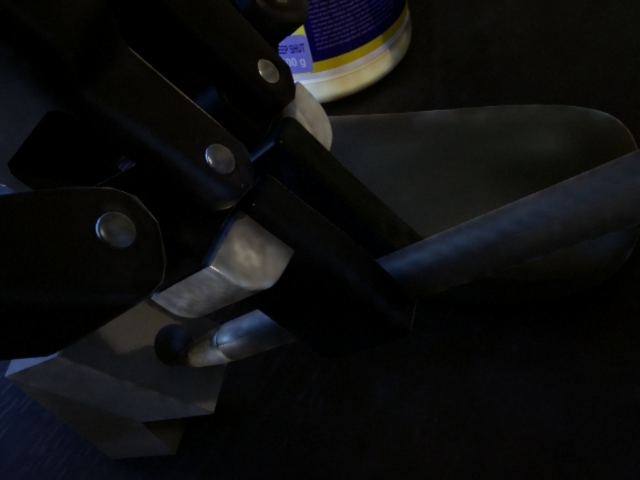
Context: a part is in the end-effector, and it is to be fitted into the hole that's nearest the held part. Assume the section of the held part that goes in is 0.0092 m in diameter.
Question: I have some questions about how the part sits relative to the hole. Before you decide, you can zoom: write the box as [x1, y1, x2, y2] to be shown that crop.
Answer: [150, 310, 270, 430]
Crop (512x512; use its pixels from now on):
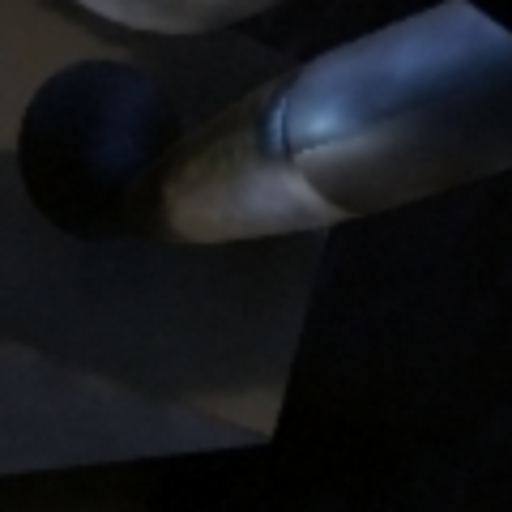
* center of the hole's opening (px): (103, 150)
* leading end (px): (148, 209)
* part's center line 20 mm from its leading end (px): (336, 138)
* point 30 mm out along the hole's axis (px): (378, 67)
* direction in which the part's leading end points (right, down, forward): [-0.68, 0.33, 0.66]
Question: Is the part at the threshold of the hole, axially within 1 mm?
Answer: yes
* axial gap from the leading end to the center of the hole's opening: 0.5 mm
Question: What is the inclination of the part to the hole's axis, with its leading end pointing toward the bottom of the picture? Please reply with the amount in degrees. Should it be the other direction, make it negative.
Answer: 3
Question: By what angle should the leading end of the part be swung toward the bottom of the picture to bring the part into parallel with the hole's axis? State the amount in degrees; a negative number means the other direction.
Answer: -3
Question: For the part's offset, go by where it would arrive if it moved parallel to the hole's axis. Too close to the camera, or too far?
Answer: Too far.
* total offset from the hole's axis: 4.5 mm
